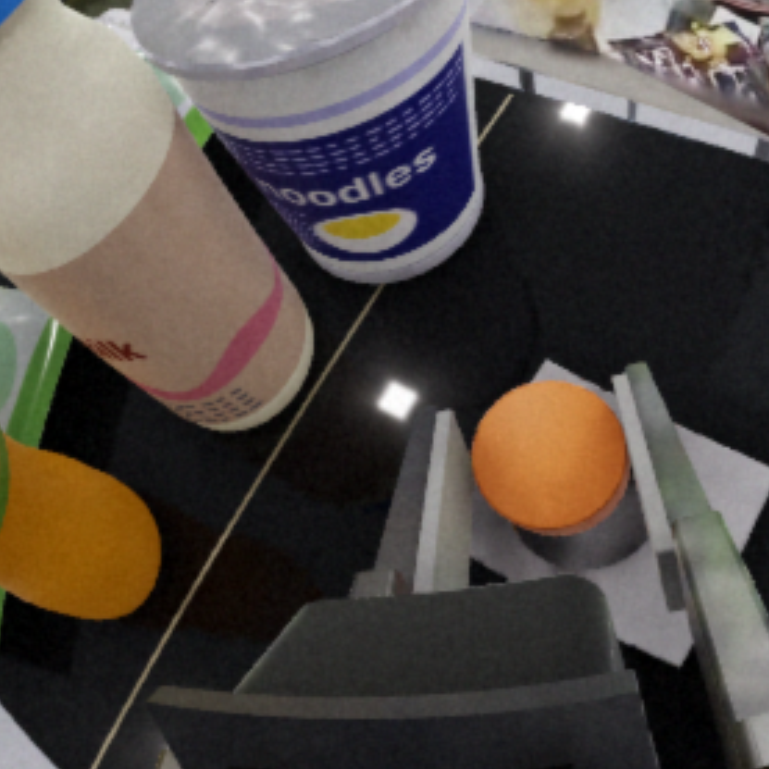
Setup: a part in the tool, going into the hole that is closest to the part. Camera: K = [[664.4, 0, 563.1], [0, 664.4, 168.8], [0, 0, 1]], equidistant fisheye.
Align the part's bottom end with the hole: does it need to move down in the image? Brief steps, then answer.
Leading end at (558, 466), hole at (584, 494)
Gap along the axis ≈ 5.6 mm
Pushed straight in, it lands at (559, 472)
Its miss has a component of 22.7 px up in the image
Scale that way ≈ 4.07 px/mm
Offset = 22.7 / 4.07 = 5.6 mm
So: yes
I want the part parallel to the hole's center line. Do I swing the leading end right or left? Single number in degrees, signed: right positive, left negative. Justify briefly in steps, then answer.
Leading end at (558, 466)
10 mm back along its center line: (552, 459)
If it were straight, that would be at (555, 455)
The difference has a component of 3.1 px left
At about 4.72 px/mm, that's 3.1 / 4.72 = 0.7 mm
Its top leans asin(0.7 / 10) = 4° that way, so its leading end points right
So: -4
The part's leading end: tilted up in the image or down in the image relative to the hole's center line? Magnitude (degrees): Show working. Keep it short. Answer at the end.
Leading end at (558, 466)
10 mm back along its center line: (552, 459)
If it were straight, that would be at (555, 455)
The difference has a component of 3.7 px down in the image
At about 4.43 px/mm, that's 3.7 / 4.43 = 0.8 mm
Its top leans asin(0.8 / 10) = 5° that way, so its leading end points up in the image
So: up, 5°
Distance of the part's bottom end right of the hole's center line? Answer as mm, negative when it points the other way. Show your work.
Leading end at (558, 466), hole at (584, 494)
Gap along the axis ≈ 5.6 mm
Pushed straight in, it lands at (559, 472)
Its miss has a component of 24.6 px left
Scale that way ≈ 4.33 px/mm
Offset = 24.6 / 4.33 = 5.7 mm
So: -5.7
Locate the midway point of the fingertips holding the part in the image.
(540, 424)
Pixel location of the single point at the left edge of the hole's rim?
(505, 494)
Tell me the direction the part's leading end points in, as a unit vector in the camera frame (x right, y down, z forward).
[0.11, 0.57, 0.82]
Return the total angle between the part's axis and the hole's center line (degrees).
6°
